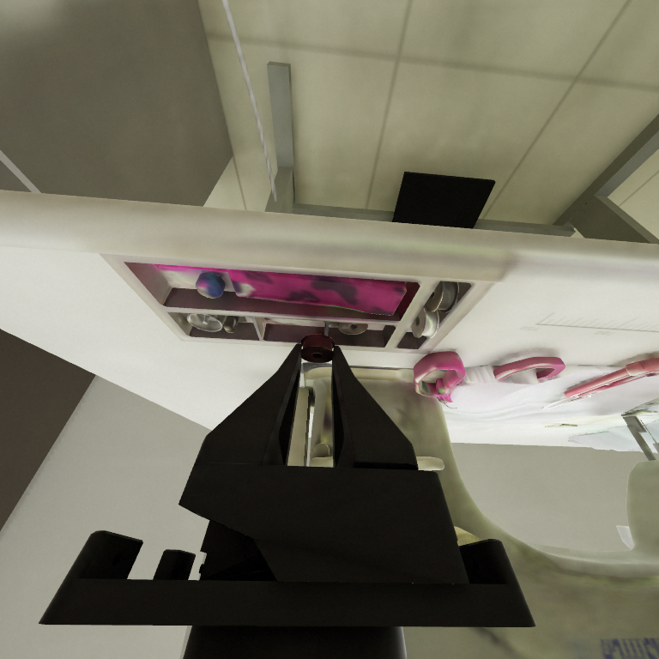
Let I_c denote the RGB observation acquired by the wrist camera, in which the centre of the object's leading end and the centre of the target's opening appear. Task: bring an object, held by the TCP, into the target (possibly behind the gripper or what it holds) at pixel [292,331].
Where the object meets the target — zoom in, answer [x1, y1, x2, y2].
[240, 230, 450, 440]
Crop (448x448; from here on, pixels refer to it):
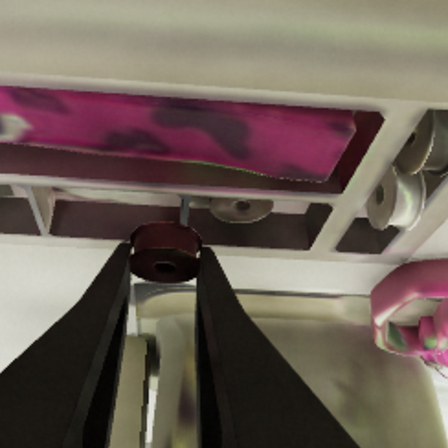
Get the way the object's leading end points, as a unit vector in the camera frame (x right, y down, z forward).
[0.04, -0.83, 0.56]
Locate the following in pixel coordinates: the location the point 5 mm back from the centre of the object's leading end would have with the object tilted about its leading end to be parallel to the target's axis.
(165, 256)
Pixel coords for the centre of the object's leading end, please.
(166, 241)
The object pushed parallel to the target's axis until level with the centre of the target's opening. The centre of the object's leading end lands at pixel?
(168, 203)
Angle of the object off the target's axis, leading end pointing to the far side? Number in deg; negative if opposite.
1
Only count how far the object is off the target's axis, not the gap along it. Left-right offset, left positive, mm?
-17.0 mm
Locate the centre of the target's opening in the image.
(111, 217)
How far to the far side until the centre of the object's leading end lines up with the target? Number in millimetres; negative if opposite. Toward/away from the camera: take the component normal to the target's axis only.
10.9
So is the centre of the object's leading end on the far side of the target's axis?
no
